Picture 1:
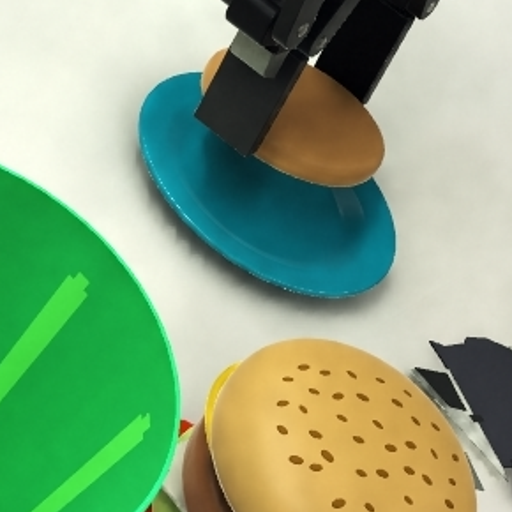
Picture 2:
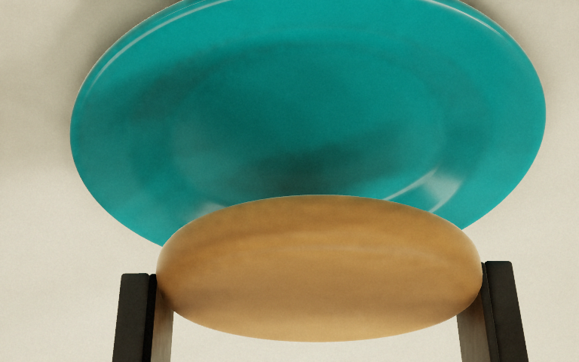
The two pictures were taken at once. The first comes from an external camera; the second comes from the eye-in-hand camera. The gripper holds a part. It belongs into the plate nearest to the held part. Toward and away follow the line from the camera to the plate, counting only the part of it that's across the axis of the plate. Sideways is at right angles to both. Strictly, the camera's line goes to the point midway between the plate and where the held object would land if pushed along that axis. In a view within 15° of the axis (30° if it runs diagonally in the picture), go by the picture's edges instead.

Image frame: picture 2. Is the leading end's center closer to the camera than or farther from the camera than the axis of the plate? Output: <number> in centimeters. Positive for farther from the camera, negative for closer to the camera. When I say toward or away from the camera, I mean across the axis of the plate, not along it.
0.65

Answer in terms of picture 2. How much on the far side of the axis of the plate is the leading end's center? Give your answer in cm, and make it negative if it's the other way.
0.65

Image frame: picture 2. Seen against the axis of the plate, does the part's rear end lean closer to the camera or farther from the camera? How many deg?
Farther, 6°

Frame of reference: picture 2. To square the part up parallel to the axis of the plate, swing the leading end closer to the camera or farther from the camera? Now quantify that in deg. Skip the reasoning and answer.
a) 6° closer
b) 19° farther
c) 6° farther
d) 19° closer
c

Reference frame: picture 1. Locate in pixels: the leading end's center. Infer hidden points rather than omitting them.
[286, 125]

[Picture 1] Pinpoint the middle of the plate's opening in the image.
[272, 176]

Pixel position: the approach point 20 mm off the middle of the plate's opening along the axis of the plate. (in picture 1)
[303, 135]

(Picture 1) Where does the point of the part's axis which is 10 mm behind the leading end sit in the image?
[300, 102]

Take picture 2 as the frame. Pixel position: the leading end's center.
[316, 259]

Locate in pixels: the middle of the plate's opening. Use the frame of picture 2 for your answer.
[309, 170]

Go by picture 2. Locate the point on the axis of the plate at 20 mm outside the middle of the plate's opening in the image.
[314, 250]

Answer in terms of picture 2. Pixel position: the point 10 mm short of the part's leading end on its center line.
[317, 305]

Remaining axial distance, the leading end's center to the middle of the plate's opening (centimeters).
1.86 cm

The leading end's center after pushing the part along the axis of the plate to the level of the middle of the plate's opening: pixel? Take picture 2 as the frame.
[312, 186]

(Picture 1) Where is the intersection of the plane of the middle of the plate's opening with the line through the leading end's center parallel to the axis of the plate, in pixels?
[257, 163]

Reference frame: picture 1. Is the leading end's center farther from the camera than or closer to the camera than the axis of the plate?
Farther

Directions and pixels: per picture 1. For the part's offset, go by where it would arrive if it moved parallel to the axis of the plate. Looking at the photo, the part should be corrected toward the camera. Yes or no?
Yes
